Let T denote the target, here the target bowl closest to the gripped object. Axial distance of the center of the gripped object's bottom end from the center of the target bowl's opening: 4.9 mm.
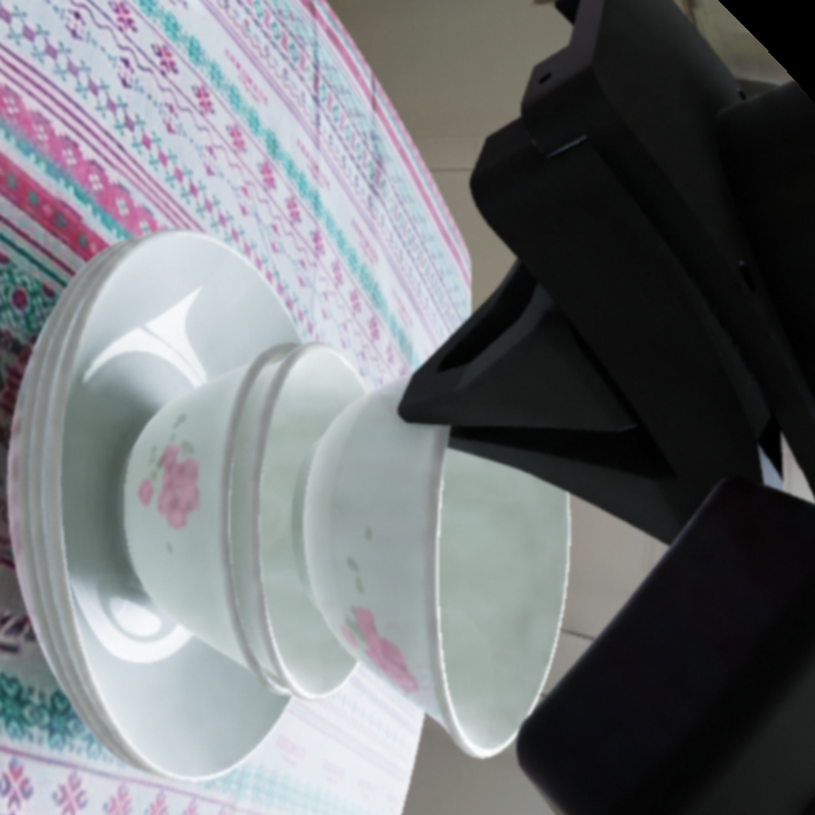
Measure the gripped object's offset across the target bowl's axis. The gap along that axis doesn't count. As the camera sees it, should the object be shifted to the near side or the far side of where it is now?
the far side
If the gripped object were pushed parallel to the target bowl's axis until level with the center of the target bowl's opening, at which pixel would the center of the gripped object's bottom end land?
(325, 524)
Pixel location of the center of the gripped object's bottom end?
(341, 525)
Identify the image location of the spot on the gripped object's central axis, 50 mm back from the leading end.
(502, 547)
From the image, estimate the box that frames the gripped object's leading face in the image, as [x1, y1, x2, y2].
[291, 432, 383, 617]
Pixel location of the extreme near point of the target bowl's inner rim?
(259, 518)
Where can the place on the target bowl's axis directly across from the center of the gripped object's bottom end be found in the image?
(350, 526)
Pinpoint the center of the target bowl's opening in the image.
(335, 524)
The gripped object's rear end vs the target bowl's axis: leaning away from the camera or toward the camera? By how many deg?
Toward, 9°
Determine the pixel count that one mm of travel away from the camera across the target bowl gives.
1.2
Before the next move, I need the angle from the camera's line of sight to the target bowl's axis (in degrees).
68°
